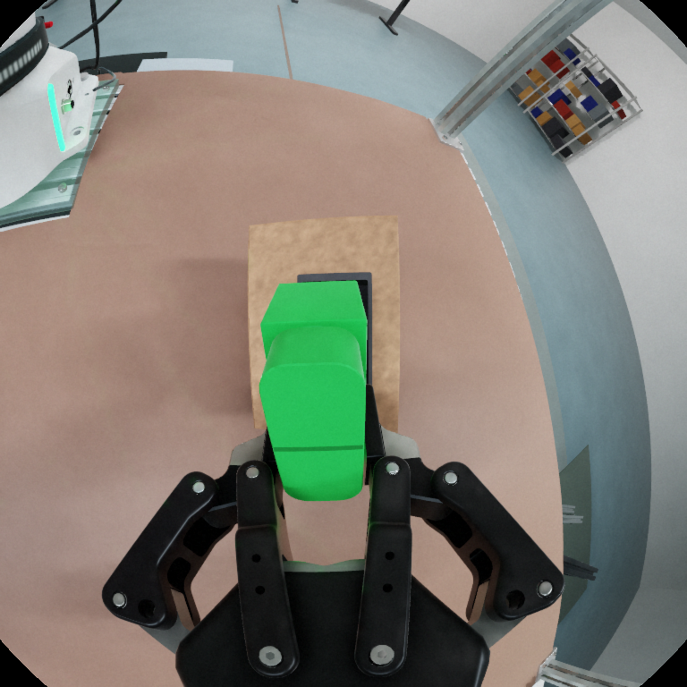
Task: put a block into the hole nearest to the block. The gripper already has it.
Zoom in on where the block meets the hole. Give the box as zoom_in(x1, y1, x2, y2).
zoom_in(180, 190, 480, 490)
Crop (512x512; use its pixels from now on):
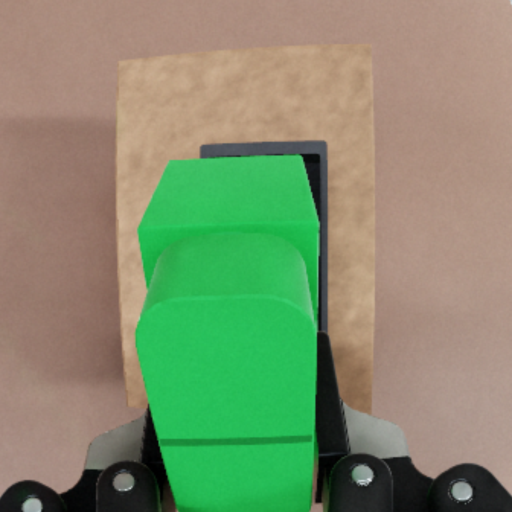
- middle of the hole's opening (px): (263, 262)
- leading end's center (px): (241, 274)
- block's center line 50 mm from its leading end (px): (236, 415)
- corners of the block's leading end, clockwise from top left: (167, 159), (302, 154), (302, 365), (194, 369)
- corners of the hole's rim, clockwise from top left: (206, 156), (320, 153), (320, 367), (211, 363)
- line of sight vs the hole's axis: 11.4 degrees
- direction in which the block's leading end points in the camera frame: [-0.04, -0.49, 0.87]
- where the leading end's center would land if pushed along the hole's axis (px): (263, 261)
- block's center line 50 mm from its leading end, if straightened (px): (178, 310)
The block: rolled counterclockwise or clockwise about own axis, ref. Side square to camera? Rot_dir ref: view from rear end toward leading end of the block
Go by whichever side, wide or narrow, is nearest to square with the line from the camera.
counterclockwise
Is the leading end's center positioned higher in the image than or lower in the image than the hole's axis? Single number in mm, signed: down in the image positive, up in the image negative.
-0.1
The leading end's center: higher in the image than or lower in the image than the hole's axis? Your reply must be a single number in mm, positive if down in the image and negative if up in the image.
-0.1
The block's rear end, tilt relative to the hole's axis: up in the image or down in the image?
down
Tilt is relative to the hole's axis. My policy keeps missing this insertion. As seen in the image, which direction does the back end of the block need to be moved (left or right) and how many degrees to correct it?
Left, 9.8 degrees
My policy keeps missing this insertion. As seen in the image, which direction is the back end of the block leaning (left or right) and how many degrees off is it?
Right, 9.8 degrees
